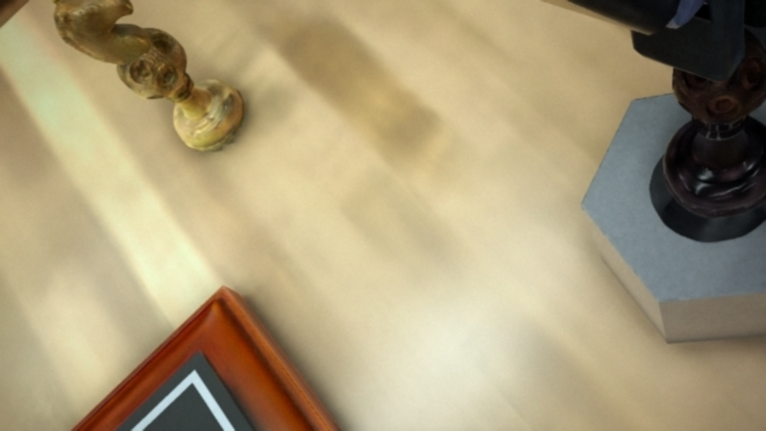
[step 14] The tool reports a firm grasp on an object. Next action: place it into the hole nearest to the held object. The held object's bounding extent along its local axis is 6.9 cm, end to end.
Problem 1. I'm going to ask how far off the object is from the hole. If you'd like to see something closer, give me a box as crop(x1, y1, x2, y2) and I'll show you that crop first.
crop(476, 0, 766, 290)
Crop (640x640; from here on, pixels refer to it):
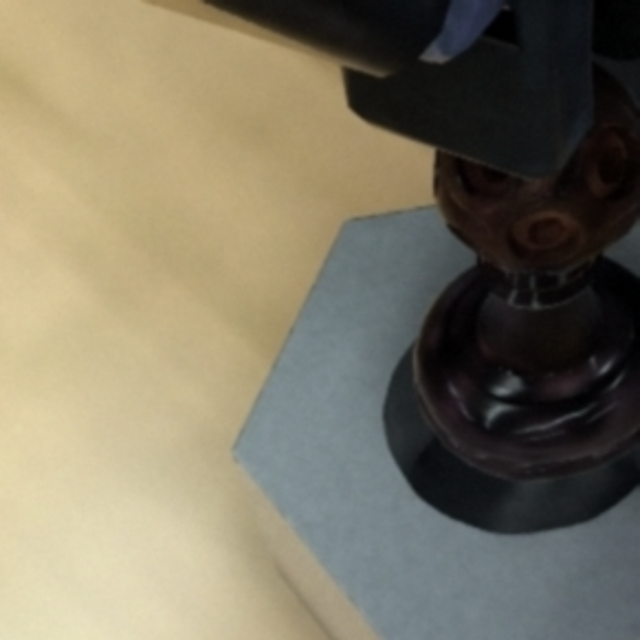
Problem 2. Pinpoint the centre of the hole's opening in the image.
x=521, y=410
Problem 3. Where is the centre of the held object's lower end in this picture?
x=541, y=382
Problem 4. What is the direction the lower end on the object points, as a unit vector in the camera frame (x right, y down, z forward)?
[0.35, 0.46, 0.81]
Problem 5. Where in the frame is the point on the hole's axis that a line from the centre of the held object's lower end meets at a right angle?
x=521, y=404
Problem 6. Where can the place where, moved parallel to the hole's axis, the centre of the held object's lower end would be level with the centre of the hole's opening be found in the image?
x=541, y=388
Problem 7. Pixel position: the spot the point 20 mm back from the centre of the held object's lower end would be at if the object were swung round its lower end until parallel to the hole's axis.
x=542, y=311
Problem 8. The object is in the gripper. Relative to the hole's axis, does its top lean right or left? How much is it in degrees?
2° left
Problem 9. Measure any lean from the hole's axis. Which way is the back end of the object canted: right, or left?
It's canted left.
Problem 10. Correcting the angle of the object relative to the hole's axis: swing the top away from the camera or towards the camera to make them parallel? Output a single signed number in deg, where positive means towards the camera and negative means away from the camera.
+7
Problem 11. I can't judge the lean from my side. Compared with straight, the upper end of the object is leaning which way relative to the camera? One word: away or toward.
away
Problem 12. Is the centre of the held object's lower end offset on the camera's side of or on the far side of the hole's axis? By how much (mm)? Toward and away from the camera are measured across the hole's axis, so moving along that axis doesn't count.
2.9 mm to the far side
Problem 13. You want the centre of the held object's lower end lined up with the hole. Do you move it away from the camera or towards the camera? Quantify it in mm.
2.9 mm towards
